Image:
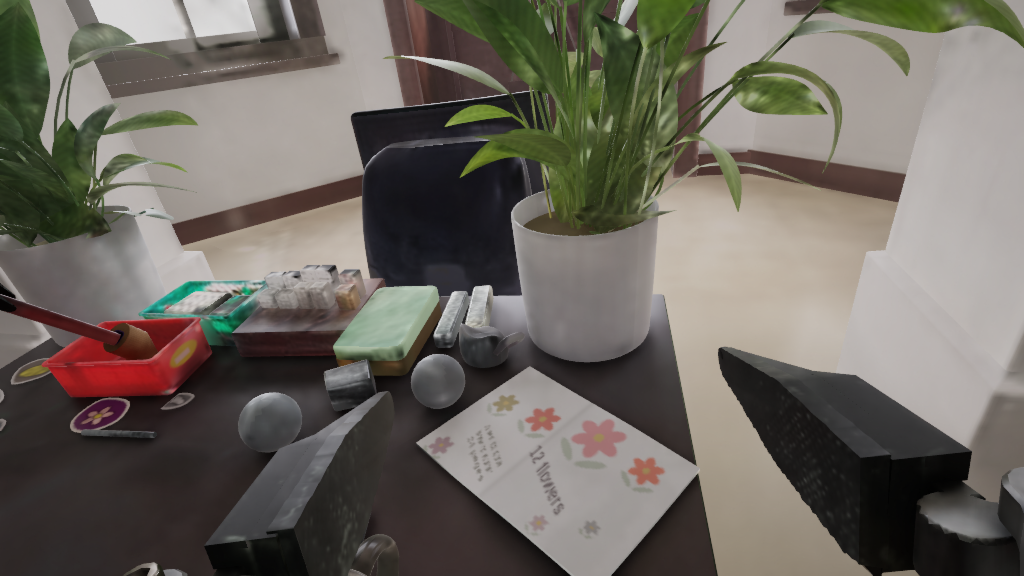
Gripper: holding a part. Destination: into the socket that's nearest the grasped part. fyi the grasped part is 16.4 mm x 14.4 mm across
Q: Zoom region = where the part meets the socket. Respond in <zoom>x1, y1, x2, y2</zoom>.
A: <zoom>50, 280, 150, 380</zoom>
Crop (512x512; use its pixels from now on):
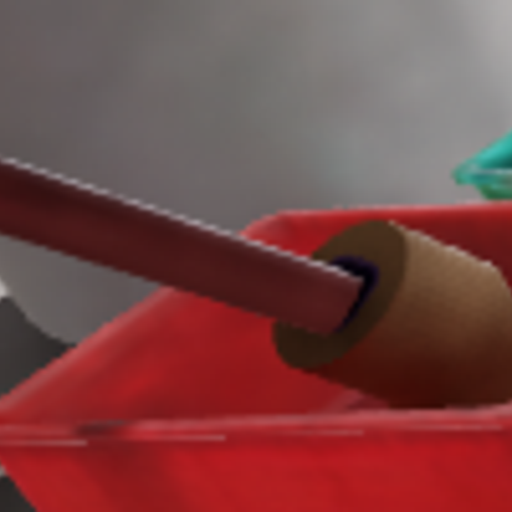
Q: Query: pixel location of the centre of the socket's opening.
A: (339, 293)
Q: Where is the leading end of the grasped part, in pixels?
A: (332, 302)
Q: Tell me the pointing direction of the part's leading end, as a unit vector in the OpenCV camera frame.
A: [0.39, 0.42, 0.82]
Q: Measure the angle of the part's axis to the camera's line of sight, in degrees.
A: 64°
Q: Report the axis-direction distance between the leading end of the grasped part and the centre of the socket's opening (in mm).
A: 3 mm
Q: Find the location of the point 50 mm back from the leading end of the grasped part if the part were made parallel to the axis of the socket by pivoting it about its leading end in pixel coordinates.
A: (114, 218)
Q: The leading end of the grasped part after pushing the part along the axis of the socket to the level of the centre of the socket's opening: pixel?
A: (344, 306)
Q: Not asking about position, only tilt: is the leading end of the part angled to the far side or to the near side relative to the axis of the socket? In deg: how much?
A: Near side, 6°
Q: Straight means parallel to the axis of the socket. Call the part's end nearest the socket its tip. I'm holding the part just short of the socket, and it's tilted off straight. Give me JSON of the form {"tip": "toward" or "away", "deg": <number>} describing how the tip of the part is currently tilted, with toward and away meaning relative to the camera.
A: {"tip": "toward", "deg": 6}
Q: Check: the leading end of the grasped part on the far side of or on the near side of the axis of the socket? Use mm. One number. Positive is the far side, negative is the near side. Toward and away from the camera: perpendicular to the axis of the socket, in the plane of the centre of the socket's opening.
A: -4
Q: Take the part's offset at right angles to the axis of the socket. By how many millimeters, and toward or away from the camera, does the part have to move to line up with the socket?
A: 4 mm away from the camera.
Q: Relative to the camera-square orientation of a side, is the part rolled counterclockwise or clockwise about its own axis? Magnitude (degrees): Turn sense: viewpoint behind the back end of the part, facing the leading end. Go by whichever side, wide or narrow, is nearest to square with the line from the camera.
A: Unclear from this view: probably between 18° clockwise and 10° counterclockwise. A closer look or another angle would help.
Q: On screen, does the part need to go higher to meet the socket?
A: Yes
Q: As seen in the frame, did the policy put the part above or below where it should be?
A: Below
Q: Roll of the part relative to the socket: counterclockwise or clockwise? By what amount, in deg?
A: Can't tell exactly from this view: somewhere between 10° clockwise and 18° counterclockwise. A closer look or another angle would help.
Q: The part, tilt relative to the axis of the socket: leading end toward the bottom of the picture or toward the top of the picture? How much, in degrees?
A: Up, 3°
